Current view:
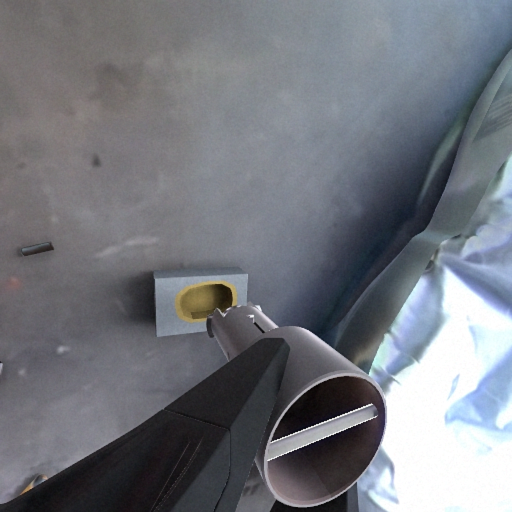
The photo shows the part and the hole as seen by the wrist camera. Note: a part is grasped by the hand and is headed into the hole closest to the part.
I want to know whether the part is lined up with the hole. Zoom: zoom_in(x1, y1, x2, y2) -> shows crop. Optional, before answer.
zoom_in(140, 210, 410, 480)
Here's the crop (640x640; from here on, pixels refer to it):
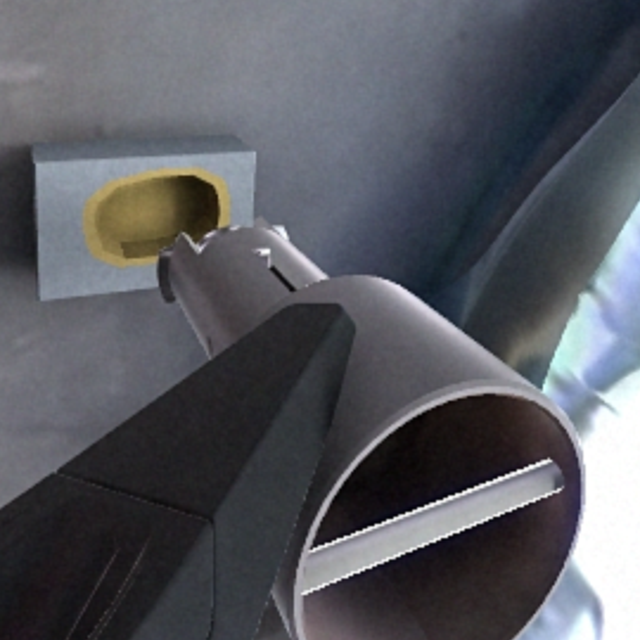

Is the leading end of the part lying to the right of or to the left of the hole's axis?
right

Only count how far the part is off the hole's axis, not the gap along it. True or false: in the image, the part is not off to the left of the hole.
True

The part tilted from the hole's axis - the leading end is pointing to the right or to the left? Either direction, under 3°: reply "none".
none

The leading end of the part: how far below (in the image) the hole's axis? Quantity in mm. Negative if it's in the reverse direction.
2.8

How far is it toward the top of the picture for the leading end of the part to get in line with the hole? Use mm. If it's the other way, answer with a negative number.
2.8
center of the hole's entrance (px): [159, 216]
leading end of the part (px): [223, 260]
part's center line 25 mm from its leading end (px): [257, 303]
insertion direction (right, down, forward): [-0.34, -0.18, 0.92]
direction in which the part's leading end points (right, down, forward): [-0.36, -0.17, 0.92]
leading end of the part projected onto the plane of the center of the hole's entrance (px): [196, 221]
